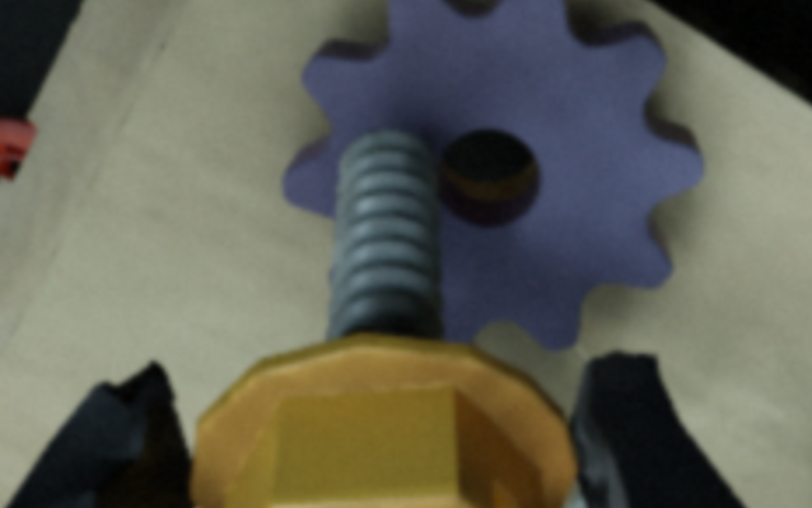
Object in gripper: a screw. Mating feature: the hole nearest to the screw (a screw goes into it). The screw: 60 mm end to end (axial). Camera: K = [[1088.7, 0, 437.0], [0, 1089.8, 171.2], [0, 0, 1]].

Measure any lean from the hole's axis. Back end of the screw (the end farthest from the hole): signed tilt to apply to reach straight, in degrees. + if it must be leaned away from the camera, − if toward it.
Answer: -14°

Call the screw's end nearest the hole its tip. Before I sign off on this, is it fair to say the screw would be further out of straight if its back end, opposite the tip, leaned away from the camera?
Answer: Yes

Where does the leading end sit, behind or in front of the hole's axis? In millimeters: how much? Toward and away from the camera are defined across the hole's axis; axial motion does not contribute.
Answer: In front, 1 mm

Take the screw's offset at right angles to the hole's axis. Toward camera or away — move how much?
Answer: 1 mm away from the camera.

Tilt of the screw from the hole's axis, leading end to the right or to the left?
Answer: Left

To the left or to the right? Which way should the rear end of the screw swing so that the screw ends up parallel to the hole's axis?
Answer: Left

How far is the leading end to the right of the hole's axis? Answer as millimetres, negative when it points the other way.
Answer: -12

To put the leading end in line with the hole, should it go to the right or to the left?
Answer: Right
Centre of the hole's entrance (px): (488, 178)
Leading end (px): (392, 160)
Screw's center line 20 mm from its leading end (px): (390, 268)
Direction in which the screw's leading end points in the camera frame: [-0.03, -0.60, 0.80]
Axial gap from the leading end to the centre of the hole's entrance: 5 mm
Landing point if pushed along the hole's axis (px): (397, 146)
